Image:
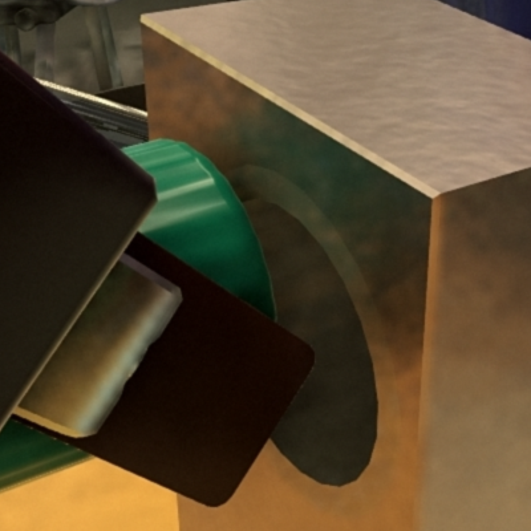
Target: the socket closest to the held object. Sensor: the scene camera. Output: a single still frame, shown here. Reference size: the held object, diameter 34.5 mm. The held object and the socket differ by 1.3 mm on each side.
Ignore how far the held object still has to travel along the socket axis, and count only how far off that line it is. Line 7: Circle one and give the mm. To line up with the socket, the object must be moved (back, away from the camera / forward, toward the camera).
Forward, toward the camera, 7.9 mm

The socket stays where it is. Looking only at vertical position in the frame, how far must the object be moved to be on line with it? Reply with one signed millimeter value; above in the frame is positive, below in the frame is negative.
-12.2 mm

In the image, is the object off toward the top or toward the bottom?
Top
